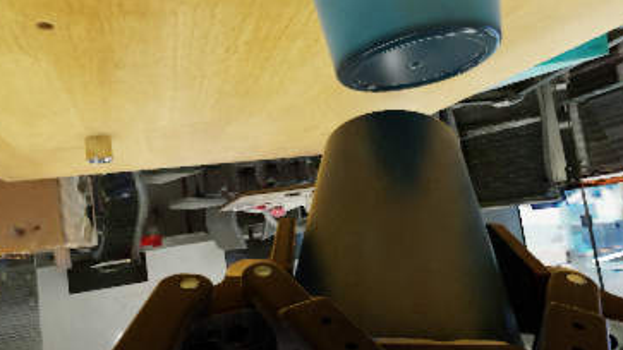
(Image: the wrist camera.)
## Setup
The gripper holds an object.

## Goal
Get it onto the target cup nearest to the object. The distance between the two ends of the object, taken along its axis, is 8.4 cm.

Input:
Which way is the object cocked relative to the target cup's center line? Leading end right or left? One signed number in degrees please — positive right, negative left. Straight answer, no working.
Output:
5

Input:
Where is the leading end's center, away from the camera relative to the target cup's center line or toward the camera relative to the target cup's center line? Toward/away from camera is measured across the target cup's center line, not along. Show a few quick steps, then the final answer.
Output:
Leading end at (389, 149), target cup at (416, 67)
Gap along the axis ≈ 21.4 mm
Pushed straight on, it lands at (381, 100)
Its miss has a component of 24.2 px away from the camera
Scale that way ≈ 0.72 px/mm
Offset = 24.2 / 0.72 = 33.6 mm
Final answer: Away

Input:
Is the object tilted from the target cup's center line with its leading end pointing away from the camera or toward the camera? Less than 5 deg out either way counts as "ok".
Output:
Away

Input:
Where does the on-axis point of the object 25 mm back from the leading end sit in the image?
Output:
(391, 202)

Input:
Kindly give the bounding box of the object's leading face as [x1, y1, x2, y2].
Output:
[324, 107, 457, 182]

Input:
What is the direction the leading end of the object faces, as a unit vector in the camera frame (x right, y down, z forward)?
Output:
[0.06, -0.86, 0.50]

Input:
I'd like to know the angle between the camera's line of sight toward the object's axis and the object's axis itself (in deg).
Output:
55

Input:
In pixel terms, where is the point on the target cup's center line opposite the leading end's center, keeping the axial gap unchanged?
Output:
(427, 128)
